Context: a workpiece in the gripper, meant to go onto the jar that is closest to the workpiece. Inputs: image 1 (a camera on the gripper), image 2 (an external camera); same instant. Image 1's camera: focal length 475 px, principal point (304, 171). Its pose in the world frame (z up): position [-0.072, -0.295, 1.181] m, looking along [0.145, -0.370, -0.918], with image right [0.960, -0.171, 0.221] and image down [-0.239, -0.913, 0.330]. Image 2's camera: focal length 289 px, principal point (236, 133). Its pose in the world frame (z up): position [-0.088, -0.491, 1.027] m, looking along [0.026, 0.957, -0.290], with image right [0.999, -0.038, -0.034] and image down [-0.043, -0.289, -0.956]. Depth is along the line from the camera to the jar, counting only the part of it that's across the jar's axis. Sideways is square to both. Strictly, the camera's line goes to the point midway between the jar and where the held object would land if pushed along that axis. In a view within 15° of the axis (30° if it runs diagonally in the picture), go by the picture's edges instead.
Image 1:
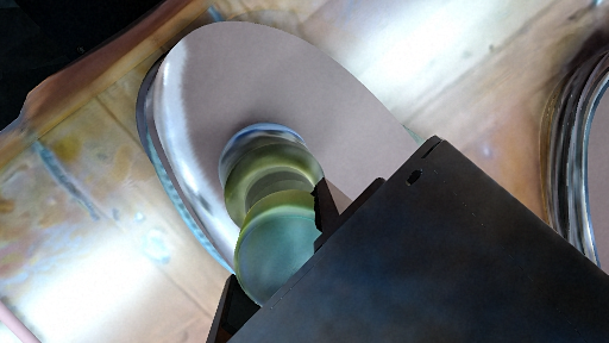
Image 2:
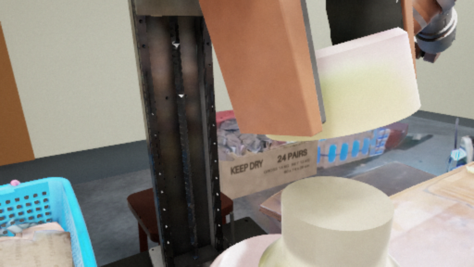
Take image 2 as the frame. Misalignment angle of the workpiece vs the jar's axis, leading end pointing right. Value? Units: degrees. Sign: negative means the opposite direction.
+14.6

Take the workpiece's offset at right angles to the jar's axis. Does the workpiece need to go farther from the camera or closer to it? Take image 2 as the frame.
Closer to the camera, by 1.5 mm.

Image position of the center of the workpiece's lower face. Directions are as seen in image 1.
(296, 241)

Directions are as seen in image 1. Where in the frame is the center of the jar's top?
(286, 216)

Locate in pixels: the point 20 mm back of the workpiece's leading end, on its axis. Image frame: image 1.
(294, 263)

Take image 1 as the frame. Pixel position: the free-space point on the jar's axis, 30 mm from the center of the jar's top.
(299, 245)

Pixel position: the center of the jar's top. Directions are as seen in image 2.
(335, 198)

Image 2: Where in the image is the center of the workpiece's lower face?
(335, 117)

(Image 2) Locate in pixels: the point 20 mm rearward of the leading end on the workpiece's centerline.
(323, 58)

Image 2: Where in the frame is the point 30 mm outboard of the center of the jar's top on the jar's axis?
(340, 117)

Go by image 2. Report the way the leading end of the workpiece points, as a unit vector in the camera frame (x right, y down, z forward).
[0.27, 0.94, 0.19]

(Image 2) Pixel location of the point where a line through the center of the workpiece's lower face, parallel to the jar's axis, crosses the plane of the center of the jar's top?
(330, 196)

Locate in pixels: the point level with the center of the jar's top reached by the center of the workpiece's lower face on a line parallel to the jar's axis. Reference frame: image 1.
(283, 213)

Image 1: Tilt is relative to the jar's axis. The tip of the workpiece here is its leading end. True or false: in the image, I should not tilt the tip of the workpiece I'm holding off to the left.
False

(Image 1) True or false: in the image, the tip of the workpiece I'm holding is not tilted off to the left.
True

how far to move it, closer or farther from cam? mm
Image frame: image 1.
farther, 2.2 mm

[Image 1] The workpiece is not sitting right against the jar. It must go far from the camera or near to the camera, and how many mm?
Far from the camera, by 2.2 mm.
